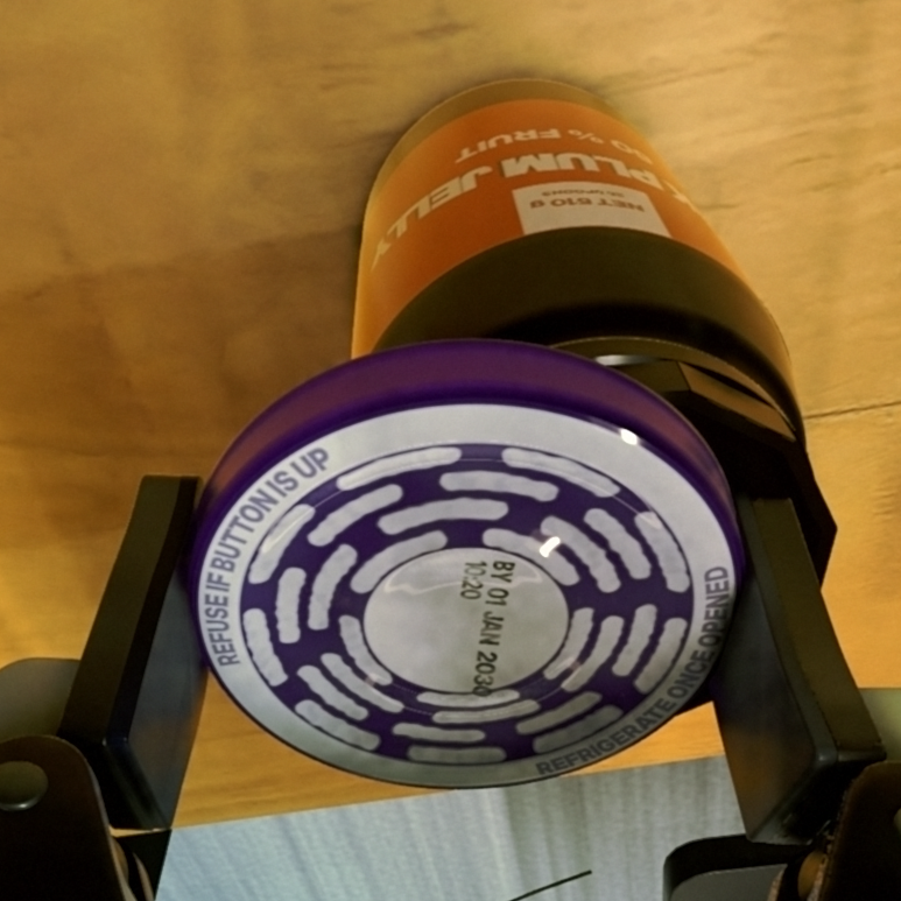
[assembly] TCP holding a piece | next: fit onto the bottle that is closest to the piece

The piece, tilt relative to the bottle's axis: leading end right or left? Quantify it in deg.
Right, 1 deg
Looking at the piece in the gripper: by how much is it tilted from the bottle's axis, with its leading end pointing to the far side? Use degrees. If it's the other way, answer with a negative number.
-2
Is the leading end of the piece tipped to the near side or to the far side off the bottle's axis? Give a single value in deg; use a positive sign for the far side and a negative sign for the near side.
-2
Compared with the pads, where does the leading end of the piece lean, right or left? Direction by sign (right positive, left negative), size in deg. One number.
-1
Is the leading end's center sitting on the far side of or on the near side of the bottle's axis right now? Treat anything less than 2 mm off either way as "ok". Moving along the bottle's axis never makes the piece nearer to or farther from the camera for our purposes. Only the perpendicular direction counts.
Near side
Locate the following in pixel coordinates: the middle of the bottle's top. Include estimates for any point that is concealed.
(606, 588)
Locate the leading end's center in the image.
(464, 577)
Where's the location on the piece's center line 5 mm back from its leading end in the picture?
(465, 605)
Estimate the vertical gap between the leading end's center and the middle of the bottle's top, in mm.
3.6 mm
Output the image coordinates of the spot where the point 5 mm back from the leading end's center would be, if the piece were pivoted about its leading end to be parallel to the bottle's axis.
(466, 604)
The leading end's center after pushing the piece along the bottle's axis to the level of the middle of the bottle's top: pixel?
(462, 559)
